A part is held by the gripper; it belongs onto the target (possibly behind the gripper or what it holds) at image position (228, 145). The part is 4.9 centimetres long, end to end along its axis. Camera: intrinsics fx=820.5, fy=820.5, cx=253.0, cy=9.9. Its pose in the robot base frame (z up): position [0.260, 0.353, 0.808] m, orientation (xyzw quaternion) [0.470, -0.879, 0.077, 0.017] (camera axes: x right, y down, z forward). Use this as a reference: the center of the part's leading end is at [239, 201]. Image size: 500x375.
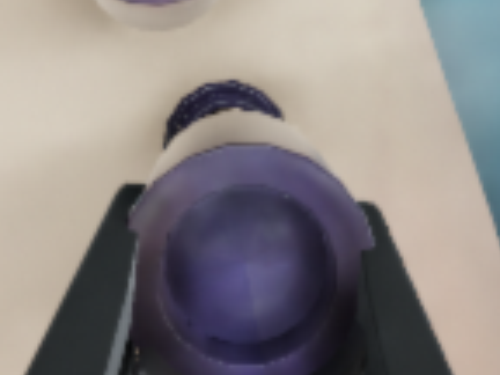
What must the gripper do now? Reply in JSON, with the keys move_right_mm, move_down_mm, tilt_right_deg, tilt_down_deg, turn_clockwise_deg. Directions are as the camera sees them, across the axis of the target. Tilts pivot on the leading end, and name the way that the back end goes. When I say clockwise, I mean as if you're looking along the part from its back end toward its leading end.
{"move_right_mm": -0.5, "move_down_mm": -8.4, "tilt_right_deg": 4, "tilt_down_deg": -5, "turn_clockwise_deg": 0}
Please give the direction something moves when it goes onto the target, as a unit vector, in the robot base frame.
[0.00, 0.00, -1.00]
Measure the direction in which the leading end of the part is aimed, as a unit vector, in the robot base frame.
[0.03, -0.10, -0.99]
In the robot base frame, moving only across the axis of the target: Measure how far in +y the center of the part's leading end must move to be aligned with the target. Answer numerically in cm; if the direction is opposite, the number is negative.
-0.43
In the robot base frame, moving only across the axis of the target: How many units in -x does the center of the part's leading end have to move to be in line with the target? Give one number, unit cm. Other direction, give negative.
-0.73
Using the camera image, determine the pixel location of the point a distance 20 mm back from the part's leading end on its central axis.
[242, 229]
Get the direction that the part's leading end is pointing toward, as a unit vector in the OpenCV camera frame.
[-0.04, 0.03, 1.00]
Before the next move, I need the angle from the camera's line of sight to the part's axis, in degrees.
11
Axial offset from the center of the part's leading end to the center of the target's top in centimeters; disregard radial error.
Hard to tell from nearly end-on: about 0.80 to 2.50 cm. A side view would help.
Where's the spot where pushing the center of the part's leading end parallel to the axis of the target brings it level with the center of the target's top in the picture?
[230, 189]
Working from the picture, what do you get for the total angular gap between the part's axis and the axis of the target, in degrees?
6
